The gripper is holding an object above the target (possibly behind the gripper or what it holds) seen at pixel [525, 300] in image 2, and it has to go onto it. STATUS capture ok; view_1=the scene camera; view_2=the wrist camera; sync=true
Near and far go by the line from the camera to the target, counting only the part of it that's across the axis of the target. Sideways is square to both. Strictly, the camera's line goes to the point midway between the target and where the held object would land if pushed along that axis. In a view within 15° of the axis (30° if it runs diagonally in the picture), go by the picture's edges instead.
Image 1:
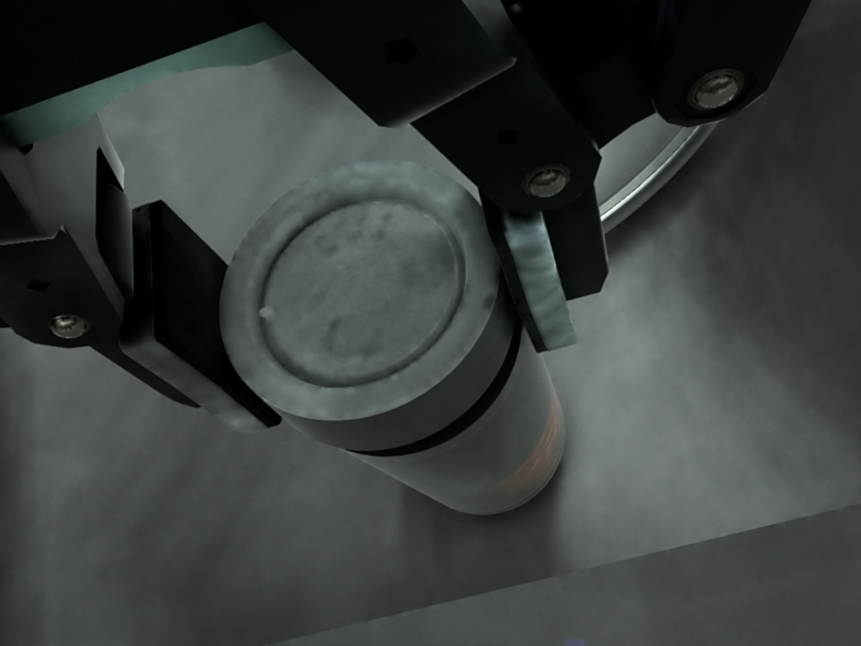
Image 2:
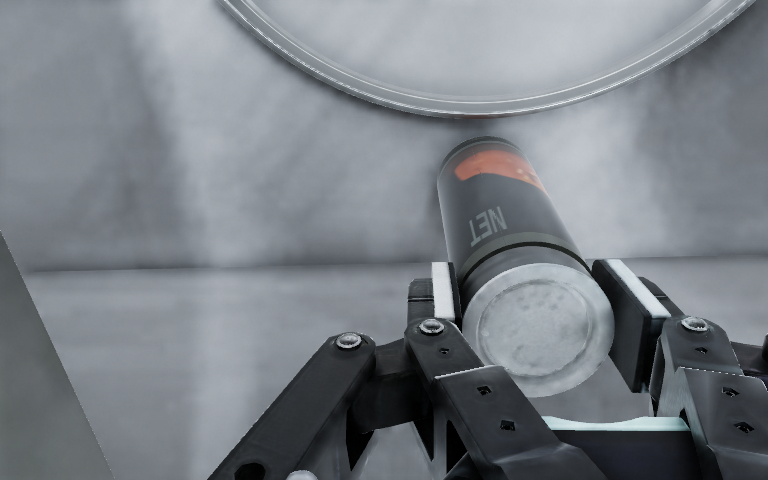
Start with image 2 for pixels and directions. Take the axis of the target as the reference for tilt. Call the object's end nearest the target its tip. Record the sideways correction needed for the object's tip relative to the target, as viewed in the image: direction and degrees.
Right, 3°

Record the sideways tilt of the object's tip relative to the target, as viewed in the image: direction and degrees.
Left, 3°

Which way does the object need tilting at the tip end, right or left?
Right

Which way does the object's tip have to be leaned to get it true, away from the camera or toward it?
Toward

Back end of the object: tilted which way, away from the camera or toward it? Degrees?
Toward the camera, 9°

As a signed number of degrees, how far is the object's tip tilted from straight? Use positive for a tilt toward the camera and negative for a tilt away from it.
-9°
